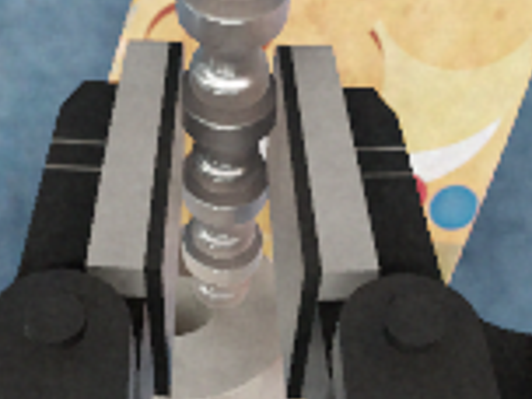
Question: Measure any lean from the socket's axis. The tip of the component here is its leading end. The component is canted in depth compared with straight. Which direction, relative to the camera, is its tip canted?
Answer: Away from the camera
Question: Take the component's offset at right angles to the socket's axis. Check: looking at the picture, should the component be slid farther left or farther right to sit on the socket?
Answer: Farther left
